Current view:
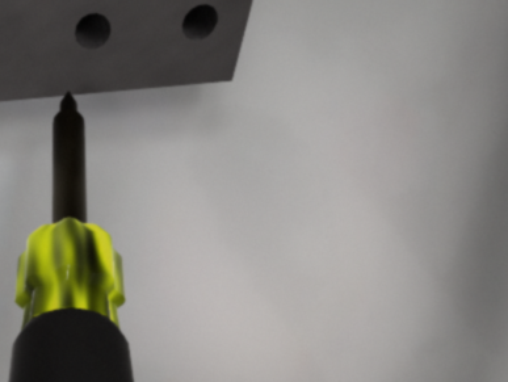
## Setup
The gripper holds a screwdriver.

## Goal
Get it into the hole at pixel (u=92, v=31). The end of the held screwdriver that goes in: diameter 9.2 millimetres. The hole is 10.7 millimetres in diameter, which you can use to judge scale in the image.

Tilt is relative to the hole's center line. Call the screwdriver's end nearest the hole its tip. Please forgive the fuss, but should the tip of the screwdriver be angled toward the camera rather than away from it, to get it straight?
Yes
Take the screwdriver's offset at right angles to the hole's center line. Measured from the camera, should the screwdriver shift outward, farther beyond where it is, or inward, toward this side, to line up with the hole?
Inward
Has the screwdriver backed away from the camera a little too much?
Yes
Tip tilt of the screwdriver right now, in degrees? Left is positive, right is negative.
-6°
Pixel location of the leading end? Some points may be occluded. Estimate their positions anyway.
x=68, y=90
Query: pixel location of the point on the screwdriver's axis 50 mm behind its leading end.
x=69, y=213
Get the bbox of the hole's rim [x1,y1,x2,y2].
[74, 13, 110, 49]
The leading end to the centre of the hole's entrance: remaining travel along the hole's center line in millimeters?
11 mm
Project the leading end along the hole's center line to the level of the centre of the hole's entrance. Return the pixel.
x=63, y=66
